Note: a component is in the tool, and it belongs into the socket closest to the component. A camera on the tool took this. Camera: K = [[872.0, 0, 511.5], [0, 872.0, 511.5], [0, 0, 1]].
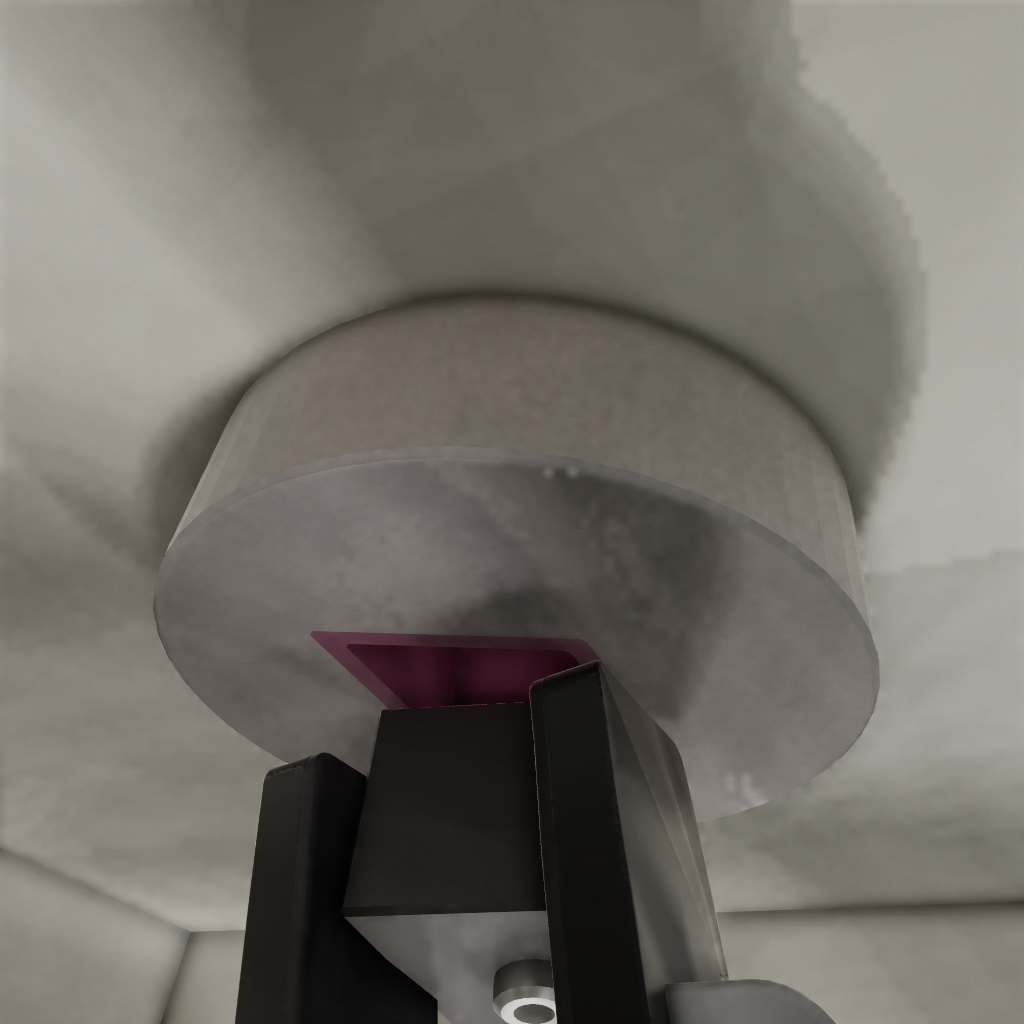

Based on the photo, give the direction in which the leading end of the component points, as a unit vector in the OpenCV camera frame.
[0.03, -0.58, 0.81]

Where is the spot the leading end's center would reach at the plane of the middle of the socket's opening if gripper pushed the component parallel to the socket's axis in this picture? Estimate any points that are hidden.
(540, 708)

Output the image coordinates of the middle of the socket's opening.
(505, 699)

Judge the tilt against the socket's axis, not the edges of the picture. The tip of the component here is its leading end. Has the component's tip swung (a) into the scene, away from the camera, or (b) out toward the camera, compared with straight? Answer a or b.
a

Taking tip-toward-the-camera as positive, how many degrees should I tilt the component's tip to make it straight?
14.1 degrees

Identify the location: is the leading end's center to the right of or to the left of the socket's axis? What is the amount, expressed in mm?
right, 4.5 mm

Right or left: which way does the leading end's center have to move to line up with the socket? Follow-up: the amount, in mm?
left, 4.5 mm

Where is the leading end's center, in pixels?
(534, 761)

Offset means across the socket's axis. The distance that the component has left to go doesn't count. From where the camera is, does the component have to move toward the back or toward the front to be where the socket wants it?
front

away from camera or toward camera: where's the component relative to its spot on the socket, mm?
away from camera, 1.2 mm

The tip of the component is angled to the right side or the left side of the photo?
It is angled to the left side.

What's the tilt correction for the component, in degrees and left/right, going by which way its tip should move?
4.1° right
